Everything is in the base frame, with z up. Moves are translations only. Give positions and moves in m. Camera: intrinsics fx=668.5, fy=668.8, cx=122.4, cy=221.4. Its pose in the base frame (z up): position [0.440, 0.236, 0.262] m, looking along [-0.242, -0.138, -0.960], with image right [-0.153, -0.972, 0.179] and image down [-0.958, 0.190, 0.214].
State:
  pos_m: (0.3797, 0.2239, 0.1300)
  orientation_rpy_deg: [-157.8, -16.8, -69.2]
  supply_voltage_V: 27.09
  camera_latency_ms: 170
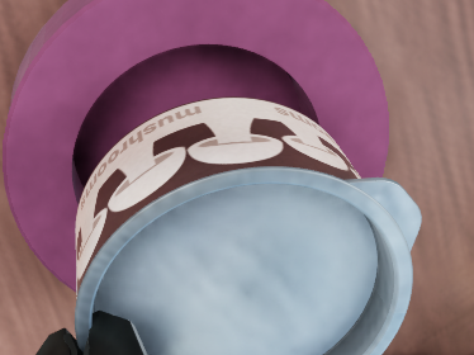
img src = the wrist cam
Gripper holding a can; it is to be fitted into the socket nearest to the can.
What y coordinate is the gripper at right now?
0.2239
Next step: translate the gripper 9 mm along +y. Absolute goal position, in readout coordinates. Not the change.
(0.3797, 0.2329, 0.1300)
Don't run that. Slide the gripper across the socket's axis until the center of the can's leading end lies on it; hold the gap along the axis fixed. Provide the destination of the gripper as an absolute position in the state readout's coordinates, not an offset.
(0.3811, 0.2235, 0.1305)
